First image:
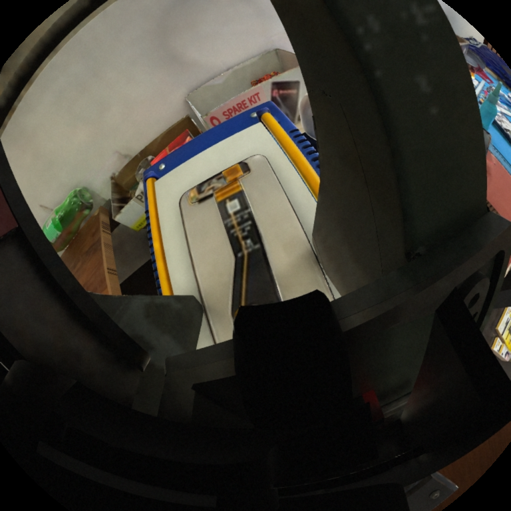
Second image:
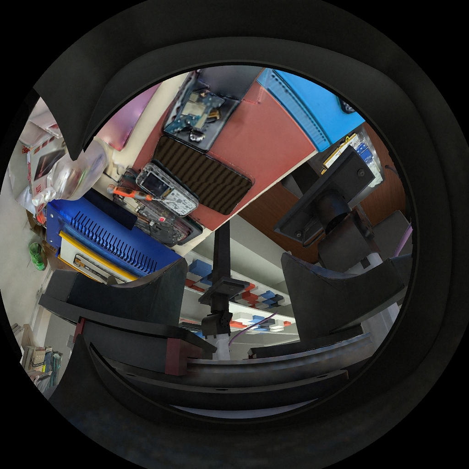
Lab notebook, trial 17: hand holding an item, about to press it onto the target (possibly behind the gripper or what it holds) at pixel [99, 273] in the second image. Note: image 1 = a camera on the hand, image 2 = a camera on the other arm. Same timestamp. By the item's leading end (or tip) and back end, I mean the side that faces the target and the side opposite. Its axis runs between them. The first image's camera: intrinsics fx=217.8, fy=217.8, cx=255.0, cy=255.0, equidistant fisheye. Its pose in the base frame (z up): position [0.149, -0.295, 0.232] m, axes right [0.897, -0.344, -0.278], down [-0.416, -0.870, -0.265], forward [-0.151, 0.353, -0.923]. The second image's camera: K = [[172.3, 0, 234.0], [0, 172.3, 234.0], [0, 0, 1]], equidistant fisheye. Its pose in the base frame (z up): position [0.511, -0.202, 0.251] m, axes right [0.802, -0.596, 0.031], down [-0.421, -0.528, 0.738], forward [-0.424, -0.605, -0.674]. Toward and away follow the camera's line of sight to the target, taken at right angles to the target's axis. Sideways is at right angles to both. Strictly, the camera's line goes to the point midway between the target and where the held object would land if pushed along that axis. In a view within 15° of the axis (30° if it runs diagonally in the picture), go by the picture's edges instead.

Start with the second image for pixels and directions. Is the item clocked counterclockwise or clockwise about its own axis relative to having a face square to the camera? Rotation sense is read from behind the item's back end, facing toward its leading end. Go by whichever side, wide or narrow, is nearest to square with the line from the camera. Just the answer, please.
Clockwise

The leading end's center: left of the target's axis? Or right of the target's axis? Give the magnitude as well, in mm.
Right, 15.2 mm

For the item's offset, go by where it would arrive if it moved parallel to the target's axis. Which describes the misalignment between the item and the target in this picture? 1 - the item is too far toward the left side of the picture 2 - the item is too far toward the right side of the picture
2

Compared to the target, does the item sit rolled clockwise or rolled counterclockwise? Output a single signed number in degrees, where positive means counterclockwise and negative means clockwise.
-1

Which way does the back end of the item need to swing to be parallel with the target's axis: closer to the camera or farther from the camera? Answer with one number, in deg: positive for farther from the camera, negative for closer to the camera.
-1

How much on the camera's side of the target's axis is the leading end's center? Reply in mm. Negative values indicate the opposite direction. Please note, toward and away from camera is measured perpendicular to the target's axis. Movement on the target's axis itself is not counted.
-0.1
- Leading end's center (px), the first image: [253, 274]
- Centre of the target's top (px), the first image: [243, 254]
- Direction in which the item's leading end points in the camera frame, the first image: [0.29, 0.26, 0.92]
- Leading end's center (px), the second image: [105, 277]
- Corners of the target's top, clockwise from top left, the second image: [61, 235], [149, 288], [130, 296], [58, 256]
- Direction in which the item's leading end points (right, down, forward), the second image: [-0.02, -0.74, 0.67]
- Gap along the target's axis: 3.0 mm
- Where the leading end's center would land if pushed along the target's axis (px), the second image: [105, 276]
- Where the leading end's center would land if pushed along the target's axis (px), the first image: [254, 275]

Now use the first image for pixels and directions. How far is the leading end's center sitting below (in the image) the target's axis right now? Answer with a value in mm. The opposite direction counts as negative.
13.4

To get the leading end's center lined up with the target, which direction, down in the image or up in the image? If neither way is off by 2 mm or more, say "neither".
Up
